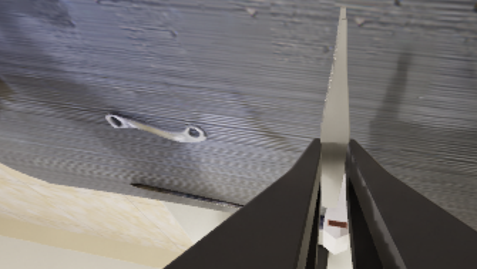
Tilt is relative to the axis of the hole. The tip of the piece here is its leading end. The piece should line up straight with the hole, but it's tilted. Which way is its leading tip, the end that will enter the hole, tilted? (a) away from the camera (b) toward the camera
a
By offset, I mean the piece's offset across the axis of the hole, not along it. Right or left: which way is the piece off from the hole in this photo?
It's off to the left.
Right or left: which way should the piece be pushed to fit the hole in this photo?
It should be pushed to the right.
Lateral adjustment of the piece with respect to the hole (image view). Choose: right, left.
Right
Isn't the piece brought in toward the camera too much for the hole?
No
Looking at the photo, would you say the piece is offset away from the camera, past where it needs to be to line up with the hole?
Yes
